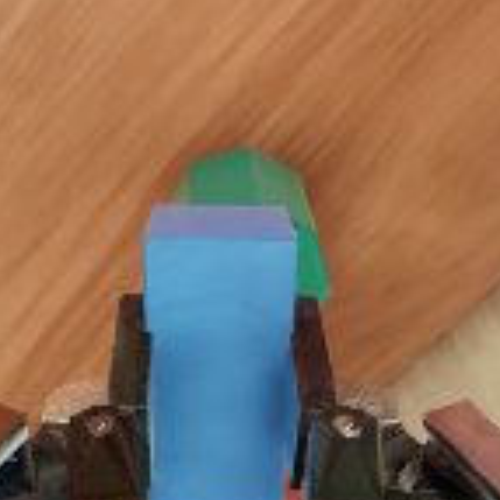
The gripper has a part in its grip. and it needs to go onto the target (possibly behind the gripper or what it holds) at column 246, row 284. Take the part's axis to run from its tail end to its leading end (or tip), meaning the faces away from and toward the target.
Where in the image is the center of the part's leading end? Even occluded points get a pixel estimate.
[216, 332]
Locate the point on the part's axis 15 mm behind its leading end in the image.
[217, 357]
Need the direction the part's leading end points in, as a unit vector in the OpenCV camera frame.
[-0.01, -0.37, 0.93]
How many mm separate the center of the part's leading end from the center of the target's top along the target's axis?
6.5 mm
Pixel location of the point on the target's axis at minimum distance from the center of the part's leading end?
[248, 297]
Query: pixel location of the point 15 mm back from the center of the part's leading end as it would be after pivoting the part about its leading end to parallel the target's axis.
[217, 368]
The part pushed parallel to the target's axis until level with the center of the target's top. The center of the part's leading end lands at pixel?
[215, 318]
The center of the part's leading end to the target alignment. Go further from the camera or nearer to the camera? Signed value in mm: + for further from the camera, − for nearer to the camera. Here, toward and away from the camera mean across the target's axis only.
-8.4
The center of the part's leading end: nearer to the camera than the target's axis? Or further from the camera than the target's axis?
further
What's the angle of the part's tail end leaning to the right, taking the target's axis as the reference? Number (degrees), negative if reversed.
0.6
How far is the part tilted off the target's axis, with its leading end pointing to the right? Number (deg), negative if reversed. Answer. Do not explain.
-0.6
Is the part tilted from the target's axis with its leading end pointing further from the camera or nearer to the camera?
further
